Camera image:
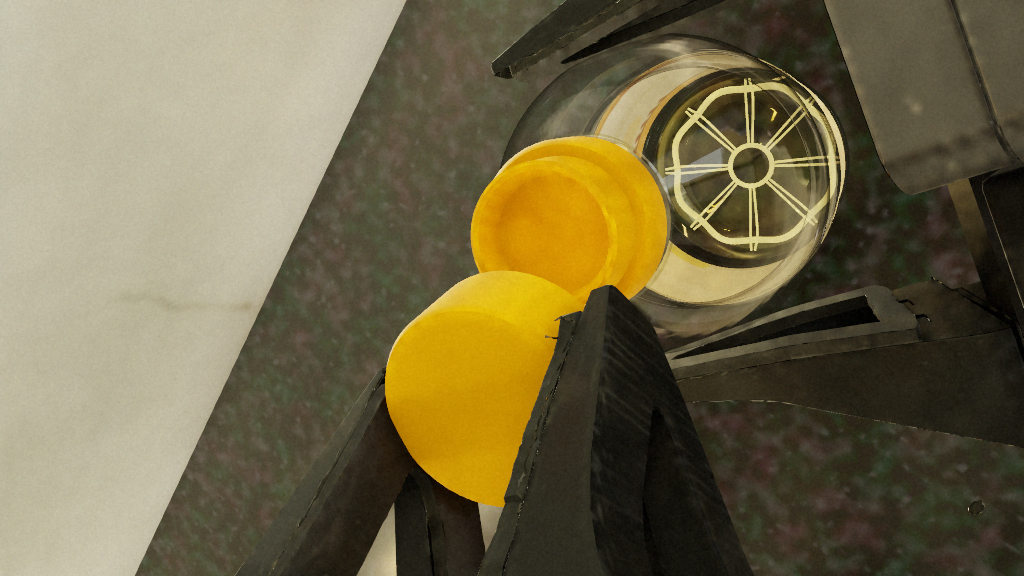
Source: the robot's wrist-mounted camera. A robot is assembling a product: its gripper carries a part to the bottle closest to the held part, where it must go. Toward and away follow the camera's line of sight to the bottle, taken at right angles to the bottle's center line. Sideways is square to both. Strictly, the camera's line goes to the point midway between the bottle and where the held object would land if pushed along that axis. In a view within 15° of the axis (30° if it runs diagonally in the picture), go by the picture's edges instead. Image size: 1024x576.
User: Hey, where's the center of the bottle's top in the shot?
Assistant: [540, 239]
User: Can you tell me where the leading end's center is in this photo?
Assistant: [519, 369]
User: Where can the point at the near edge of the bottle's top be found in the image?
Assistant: [608, 203]
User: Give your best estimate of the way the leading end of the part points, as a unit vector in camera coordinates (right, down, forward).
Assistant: [0.39, -0.36, 0.85]
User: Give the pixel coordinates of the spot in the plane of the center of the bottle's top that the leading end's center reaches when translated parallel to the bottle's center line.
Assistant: [567, 336]
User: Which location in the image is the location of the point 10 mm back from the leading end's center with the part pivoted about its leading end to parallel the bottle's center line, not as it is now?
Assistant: [490, 389]
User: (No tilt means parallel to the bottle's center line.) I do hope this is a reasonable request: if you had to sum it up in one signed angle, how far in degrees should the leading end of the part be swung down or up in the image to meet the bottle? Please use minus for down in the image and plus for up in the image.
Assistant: -10°
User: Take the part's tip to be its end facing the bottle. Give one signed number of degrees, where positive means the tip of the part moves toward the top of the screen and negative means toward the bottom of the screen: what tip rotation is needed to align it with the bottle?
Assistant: -10
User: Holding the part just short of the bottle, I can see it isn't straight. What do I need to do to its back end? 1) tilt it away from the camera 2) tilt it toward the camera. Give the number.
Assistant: 2
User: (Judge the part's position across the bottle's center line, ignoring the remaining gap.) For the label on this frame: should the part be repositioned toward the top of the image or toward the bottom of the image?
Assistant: Top
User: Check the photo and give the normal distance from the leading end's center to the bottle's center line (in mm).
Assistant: 16 mm
